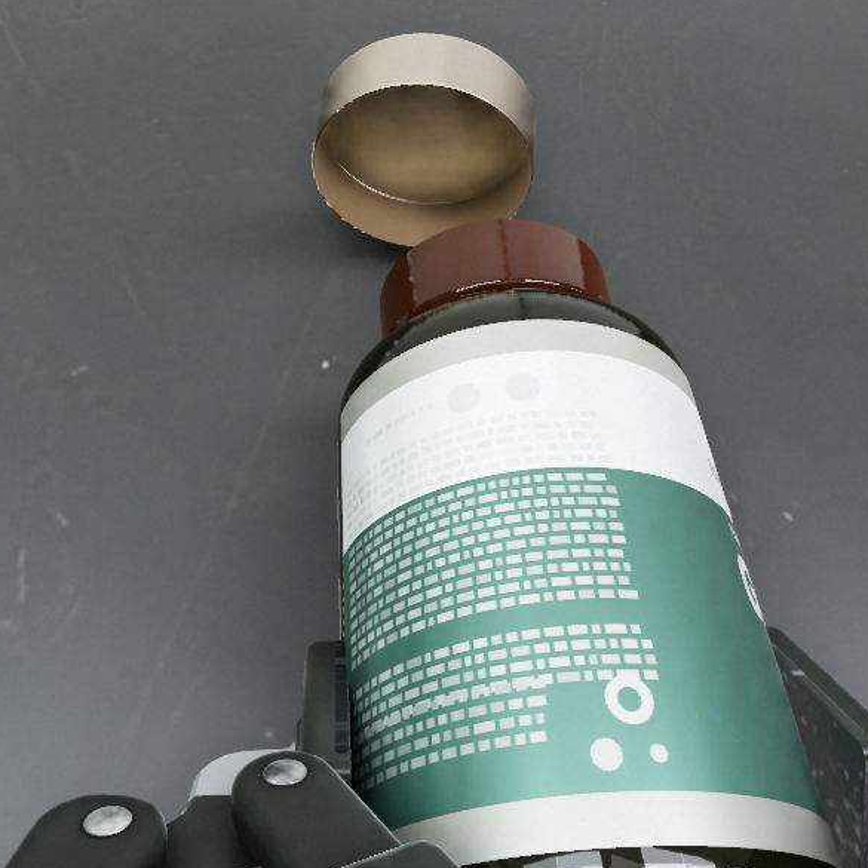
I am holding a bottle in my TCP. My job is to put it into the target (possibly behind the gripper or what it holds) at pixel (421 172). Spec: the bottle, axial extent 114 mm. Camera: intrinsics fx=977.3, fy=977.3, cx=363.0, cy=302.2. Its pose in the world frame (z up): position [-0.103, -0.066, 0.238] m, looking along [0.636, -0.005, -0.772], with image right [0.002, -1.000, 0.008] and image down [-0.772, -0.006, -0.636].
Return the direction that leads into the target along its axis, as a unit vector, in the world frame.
[0.99, -0.10, 0.00]
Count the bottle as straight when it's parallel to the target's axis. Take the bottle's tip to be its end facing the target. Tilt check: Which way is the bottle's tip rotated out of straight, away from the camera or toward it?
The tip is rotated 2° away from the camera.
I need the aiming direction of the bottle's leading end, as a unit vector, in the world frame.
[1.00, 0.03, -0.04]
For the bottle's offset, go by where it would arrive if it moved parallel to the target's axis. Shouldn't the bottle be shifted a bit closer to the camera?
No
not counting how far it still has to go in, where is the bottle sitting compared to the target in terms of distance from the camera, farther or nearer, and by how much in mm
nearer, 6.6 mm
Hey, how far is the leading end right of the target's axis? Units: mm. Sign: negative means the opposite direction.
17.0
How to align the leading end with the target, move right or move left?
left
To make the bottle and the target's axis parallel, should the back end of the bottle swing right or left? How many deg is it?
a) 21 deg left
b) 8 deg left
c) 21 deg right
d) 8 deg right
b
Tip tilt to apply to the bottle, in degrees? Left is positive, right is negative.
-8°
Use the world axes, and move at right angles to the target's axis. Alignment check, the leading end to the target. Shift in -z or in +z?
-z
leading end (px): [491, 300]
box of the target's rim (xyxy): [315, 84, 531, 246]
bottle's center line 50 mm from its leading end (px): [526, 521]
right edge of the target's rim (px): [531, 178]
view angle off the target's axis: 43 deg
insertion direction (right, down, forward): [0.11, -0.77, 0.63]
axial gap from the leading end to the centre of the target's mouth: 43.6 mm
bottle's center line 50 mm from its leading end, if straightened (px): [484, 525]
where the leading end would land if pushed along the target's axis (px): [495, 155]
